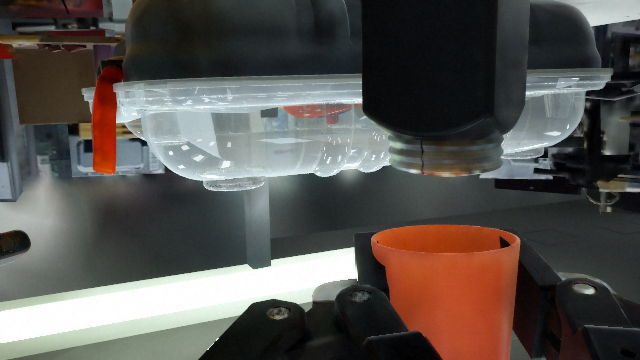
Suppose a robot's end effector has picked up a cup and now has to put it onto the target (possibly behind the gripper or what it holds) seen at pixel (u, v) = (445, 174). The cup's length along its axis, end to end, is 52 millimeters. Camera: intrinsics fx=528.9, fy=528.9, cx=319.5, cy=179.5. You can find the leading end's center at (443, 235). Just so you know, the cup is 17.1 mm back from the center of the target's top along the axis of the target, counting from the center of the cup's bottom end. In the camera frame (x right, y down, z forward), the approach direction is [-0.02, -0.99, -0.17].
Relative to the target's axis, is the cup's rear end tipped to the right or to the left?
Right
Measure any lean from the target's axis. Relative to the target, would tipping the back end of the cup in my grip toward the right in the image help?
No
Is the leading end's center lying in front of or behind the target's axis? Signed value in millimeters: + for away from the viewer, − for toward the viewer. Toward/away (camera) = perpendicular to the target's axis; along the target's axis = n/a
-1.9
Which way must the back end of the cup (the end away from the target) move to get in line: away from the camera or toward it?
Away from the camera
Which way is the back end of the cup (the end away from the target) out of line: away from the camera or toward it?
Toward it
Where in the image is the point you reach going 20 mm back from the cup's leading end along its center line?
(445, 305)
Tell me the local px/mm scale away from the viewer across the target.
0.6
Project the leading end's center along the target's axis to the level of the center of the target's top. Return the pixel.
(444, 175)
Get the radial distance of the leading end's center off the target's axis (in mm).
2.0 mm
